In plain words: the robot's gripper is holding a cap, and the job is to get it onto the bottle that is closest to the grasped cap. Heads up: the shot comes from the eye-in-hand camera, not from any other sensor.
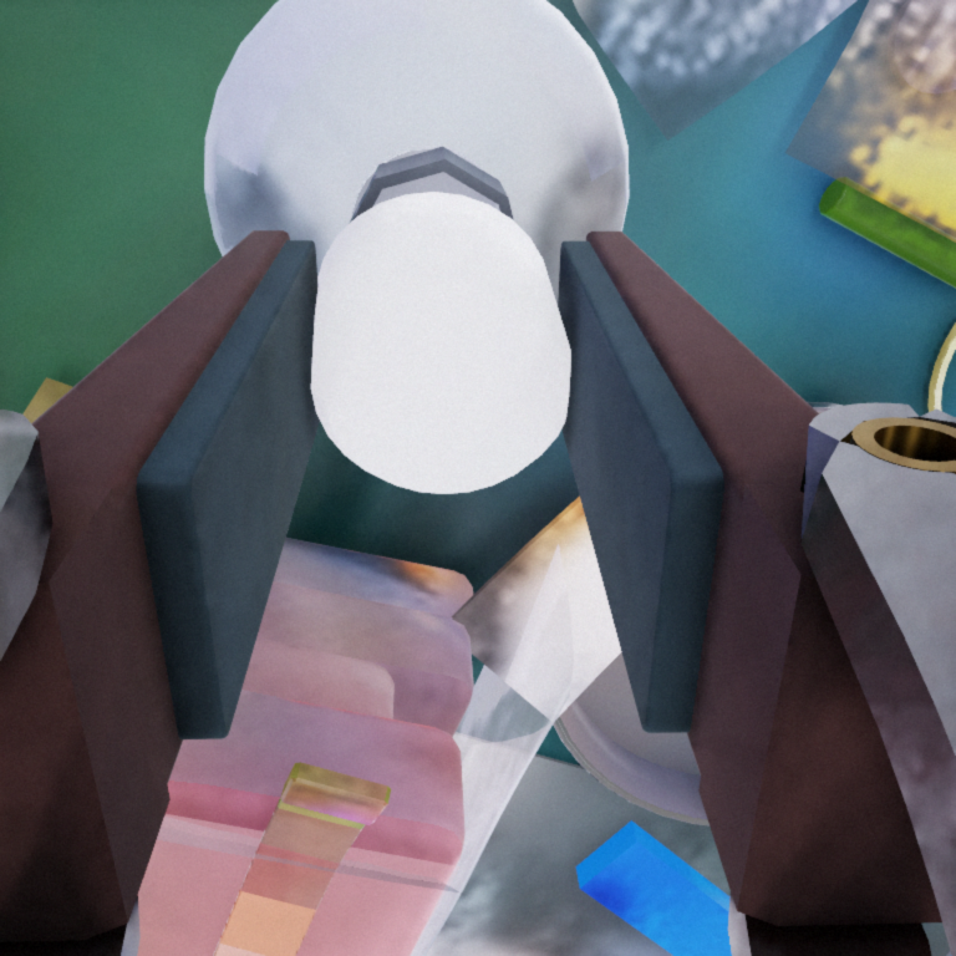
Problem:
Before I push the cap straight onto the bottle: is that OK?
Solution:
No. Swing the cap's back end 13° toward the top of the picture, pivoting on its leading end. Move the cap 0.0037 m toward the top of the picture. Then slide it straight on.
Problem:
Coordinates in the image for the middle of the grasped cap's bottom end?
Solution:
(434, 306)
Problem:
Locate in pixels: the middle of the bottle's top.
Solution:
(432, 256)
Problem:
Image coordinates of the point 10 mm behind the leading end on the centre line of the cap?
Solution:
(435, 349)
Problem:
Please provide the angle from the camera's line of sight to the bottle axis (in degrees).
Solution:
12°
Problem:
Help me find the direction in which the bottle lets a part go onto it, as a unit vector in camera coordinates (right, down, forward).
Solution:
[-0.05, -0.42, 0.91]
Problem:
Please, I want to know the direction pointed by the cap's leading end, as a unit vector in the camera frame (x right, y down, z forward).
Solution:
[-0.04, -0.62, 0.79]
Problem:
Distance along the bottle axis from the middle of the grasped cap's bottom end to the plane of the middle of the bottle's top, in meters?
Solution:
Hard to tell from nearly end-on: roughly 0.0050 to 0.0190 m. A side view would help.
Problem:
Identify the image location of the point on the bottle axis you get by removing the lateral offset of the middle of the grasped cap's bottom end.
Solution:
(433, 275)
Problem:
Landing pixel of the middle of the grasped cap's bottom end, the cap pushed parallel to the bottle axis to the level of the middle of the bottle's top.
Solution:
(433, 284)
